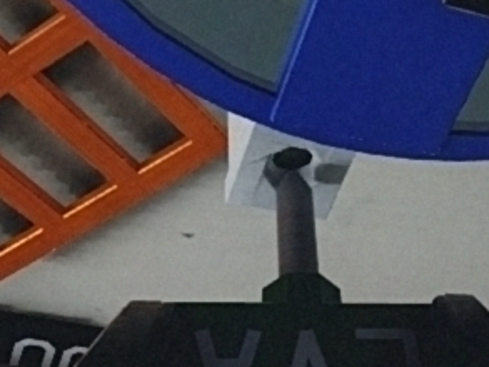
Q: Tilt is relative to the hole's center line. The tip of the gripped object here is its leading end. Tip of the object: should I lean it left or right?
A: Left.
